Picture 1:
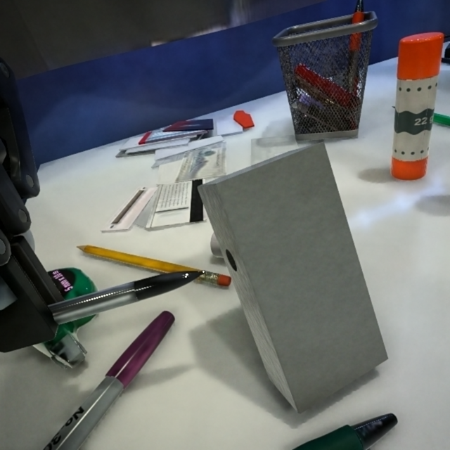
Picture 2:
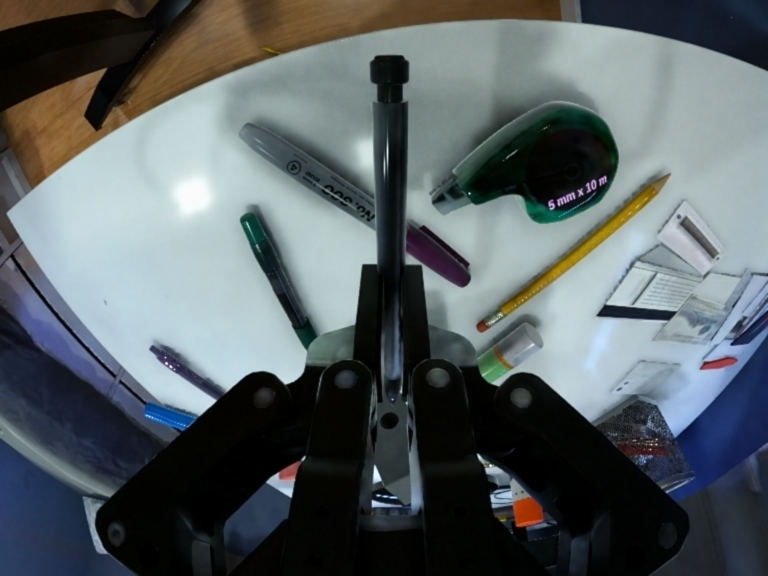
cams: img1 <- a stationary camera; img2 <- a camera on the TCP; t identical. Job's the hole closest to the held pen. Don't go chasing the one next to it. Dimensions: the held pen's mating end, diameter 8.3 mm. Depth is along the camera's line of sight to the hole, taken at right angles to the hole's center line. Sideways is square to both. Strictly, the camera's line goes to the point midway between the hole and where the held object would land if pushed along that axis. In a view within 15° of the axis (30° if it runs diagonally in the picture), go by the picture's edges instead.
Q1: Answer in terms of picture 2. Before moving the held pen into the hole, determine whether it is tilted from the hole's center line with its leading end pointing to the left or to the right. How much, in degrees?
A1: Left, 13°
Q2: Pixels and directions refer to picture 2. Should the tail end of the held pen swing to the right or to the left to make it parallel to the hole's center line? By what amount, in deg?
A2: Left, 13°
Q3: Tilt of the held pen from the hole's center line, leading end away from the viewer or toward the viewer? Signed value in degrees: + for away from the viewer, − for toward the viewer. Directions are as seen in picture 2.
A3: +6
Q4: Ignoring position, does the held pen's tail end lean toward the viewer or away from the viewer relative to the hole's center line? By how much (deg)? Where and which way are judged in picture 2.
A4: Toward, 6°
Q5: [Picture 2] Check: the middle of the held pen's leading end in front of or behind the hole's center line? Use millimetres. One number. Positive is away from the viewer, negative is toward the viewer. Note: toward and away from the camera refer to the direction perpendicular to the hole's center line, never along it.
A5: +1.2
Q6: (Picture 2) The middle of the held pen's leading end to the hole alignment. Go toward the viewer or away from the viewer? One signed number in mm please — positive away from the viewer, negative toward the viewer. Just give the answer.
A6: -1.2
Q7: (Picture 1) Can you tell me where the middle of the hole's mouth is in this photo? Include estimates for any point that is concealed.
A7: (231, 260)
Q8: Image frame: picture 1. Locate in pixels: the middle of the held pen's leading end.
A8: (205, 271)
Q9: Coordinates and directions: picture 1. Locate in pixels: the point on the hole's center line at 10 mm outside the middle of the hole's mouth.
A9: (208, 270)
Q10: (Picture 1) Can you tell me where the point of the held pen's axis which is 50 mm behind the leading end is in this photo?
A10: (85, 305)
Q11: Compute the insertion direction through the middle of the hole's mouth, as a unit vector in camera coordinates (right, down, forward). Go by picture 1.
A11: [0.89, -0.38, 0.25]
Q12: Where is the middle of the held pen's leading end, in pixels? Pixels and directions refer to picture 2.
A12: (392, 404)
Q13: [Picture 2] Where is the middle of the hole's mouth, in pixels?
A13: (389, 420)
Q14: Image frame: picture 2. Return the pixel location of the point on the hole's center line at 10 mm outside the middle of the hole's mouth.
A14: (384, 412)
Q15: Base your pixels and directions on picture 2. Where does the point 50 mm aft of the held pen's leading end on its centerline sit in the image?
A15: (392, 339)
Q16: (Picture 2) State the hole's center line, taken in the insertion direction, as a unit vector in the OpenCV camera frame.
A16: [0.27, 0.72, 0.64]
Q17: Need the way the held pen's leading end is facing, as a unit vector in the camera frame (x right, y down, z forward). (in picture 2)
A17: [0.02, 0.75, 0.67]
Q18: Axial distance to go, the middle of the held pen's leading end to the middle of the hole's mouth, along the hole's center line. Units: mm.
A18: 10.5 mm
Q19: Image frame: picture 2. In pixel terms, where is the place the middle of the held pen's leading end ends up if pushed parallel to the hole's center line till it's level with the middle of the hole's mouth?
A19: (397, 413)
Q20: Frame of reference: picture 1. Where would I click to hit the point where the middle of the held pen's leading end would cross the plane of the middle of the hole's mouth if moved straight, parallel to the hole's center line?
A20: (228, 261)
